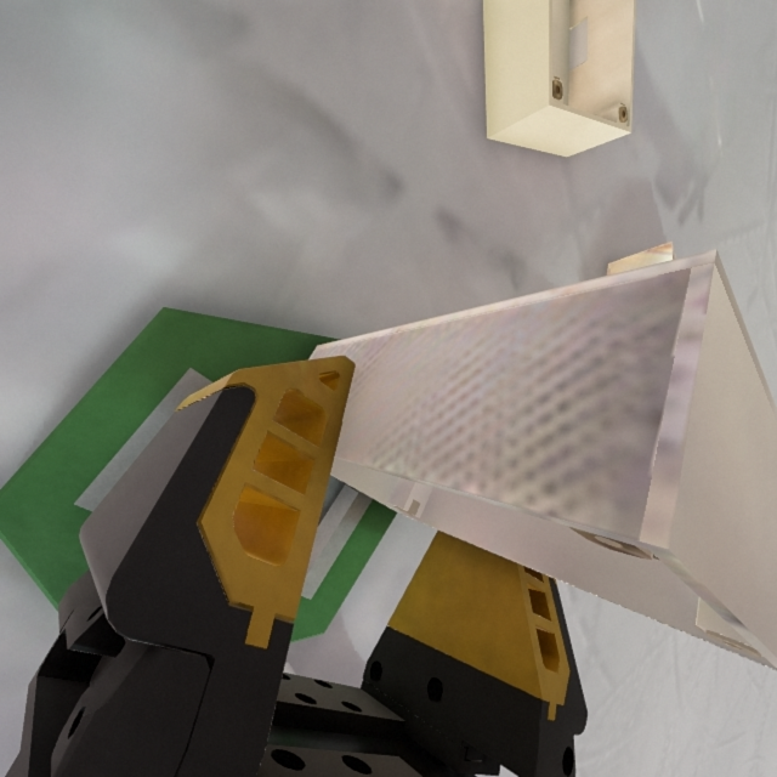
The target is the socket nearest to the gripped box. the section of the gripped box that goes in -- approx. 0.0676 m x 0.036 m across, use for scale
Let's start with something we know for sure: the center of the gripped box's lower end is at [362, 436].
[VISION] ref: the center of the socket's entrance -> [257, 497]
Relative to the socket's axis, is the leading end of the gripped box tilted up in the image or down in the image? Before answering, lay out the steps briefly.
Leading end at [362, 436]
50 mm back along its center line: [458, 458]
If it were straight, that would be at [452, 478]
The difference has a component of 18.1 px up in the image
At about 3.61 px/mm, that's 18.1 / 3.61 = 5.0 mm
Its back end leans asin(5.0 / 50) = 6° that way, so its leading end points down in the image
Answer: Down
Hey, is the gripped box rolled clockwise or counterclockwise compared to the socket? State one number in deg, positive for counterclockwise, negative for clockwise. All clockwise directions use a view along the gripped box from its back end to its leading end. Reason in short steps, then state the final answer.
Across its leading end, its midline runs from [339, 479] to [384, 396]
Matched to the socket, that would run from [337, 478] to [385, 397]
So it's rolled about 3° counterclockwise
Answer: 3
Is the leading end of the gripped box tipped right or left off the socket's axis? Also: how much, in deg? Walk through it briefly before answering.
Leading end at [362, 436]
50 mm back along its center line: [458, 458]
If it were straight, that would be at [452, 478]
The difference has a component of 7.0 px right
At about 2.92 px/mm, that's 7.0 / 2.92 = 2.4 mm
Its back end leans asin(2.4 / 50) = 3° that way, so its leading end points left
Answer: Left, 3°
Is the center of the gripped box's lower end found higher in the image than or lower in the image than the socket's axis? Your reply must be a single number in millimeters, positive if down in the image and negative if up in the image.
-17.0
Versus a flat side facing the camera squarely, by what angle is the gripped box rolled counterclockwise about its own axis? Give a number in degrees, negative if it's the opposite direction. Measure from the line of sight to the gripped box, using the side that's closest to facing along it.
-17
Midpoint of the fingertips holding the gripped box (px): [423, 426]
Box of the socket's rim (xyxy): [113, 392, 359, 582]
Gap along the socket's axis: 5.3 mm
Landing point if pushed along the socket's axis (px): [356, 433]
